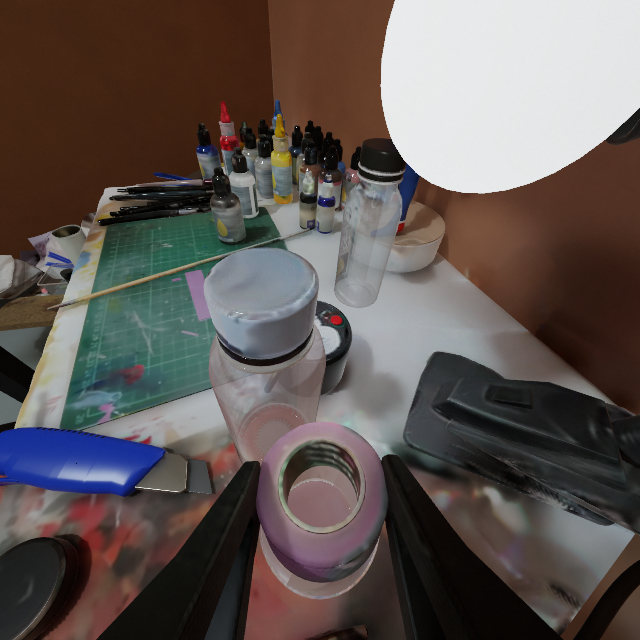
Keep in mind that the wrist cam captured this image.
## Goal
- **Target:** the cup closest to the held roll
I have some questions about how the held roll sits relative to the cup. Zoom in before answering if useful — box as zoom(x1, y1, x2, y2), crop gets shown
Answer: zoom(190, 390, 440, 640)
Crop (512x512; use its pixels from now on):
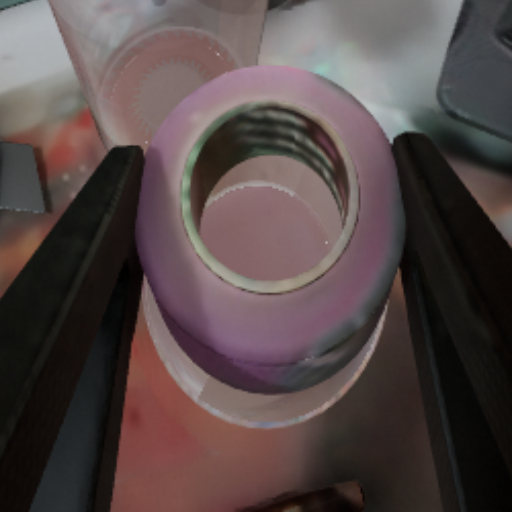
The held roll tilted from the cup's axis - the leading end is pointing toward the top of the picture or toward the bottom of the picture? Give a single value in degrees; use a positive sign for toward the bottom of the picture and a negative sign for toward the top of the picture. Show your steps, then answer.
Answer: Leading end at (271, 228)
10 mm back along its center line: (270, 203)
If it were straight, that would be at (274, 218)
The difference has a component of 14.8 px toward the top of the picture
At about 7.16 px/mm, that's 14.8 / 7.16 = 2.1 mm
Its top leans asin(2.1 / 10) = 12° that way, so its leading end points toward the bottom of the picture
Answer: 12
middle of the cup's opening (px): (266, 250)
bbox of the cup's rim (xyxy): [144, 121, 385, 419]
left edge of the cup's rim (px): (144, 249)
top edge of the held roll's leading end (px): (270, 111)
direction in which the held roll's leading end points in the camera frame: [0.02, 0.81, 0.59]
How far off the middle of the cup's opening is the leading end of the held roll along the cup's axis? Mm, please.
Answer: Can't tell exactly when looking along the axis: probably 24 to 40 mm. A look from the side would help.
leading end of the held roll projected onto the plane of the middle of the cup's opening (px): (262, 252)
